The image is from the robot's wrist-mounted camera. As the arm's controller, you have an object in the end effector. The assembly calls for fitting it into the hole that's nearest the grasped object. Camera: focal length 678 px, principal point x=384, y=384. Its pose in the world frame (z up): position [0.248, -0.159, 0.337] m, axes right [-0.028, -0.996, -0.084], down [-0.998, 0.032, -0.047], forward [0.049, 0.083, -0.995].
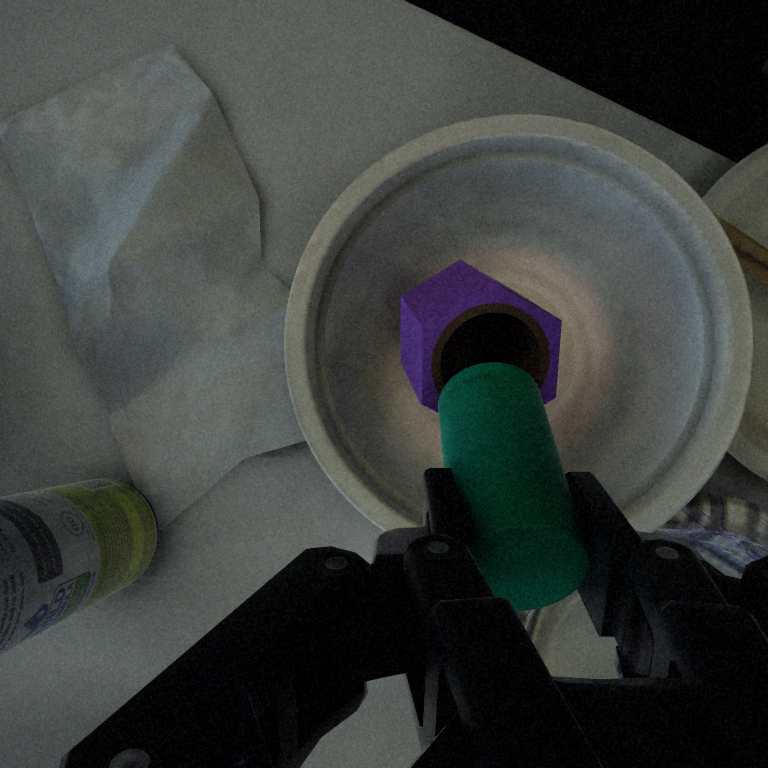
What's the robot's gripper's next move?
Tilt the object's tail end 6° right and 18° toward the top of the picture, pivoting on its leading end. Move the object 2.1 mm right and 9.8 mm toward the top of the picture. Then guide it straight in.
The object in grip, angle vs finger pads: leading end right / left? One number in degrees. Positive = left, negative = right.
0
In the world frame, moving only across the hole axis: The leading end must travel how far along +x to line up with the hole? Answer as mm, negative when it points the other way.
9.1
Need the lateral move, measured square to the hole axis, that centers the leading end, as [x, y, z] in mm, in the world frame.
[9.1, -2.7, 3.1]
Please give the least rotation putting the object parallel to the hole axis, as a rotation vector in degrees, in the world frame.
[5, 18, 6]
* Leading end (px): x=488, y=403
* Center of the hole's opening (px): x=491, y=363
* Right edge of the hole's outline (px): x=541, y=361
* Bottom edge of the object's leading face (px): x=484, y=441
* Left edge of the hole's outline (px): x=440, y=364
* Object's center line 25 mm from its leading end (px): x=501, y=463
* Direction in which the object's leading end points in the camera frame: [0.00, -0.60, 0.80]
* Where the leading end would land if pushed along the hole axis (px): x=482, y=394
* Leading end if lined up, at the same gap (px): x=497, y=370
